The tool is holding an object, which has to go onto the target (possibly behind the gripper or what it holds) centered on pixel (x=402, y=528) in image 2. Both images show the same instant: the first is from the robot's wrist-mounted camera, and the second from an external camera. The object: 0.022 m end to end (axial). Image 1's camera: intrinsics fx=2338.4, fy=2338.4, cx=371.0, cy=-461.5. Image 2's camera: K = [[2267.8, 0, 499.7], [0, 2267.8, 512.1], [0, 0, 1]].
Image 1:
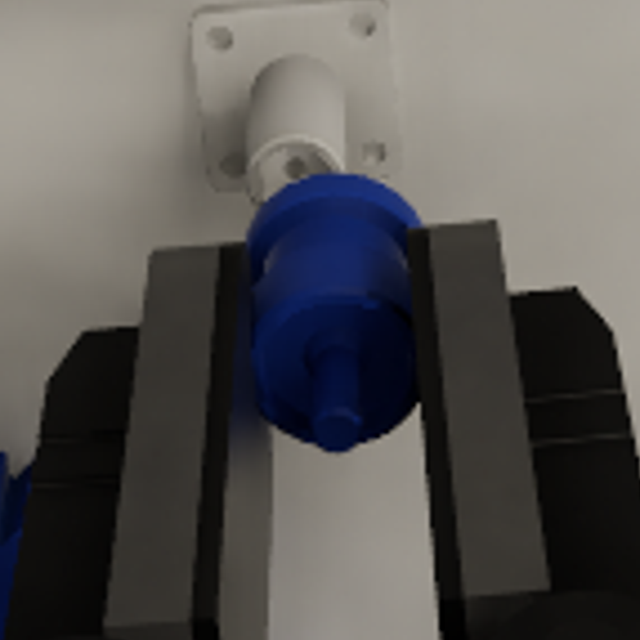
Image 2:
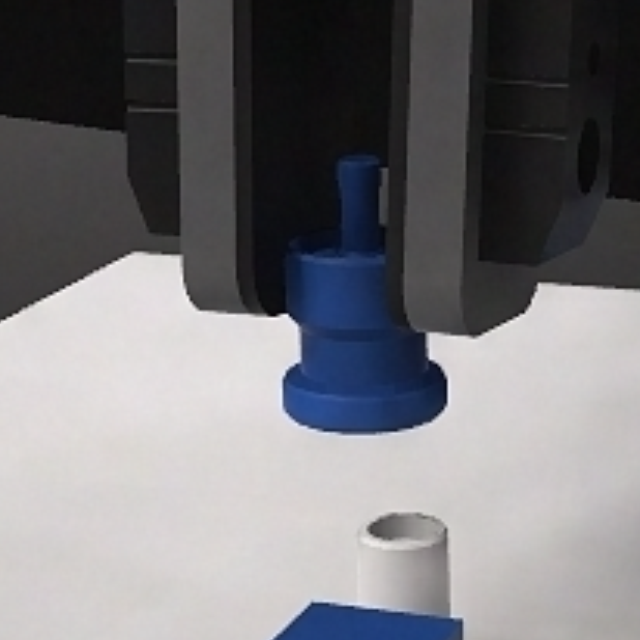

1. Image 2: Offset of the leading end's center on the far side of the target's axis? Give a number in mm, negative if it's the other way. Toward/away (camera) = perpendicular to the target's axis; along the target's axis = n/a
1
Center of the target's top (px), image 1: (295, 182)
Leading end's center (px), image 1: (336, 252)
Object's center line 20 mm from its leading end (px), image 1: (336, 411)
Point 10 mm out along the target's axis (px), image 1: (294, 248)
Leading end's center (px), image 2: (365, 409)
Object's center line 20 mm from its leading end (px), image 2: (359, 187)
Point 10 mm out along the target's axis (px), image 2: (398, 422)
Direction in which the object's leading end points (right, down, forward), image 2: [0.00, 0.94, 0.35]
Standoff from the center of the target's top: 11 mm
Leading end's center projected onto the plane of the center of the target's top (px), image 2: (369, 523)
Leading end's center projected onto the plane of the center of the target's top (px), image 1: (334, 180)

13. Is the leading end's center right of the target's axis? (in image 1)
Yes

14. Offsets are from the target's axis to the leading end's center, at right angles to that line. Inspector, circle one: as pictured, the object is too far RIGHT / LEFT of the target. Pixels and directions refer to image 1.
Right
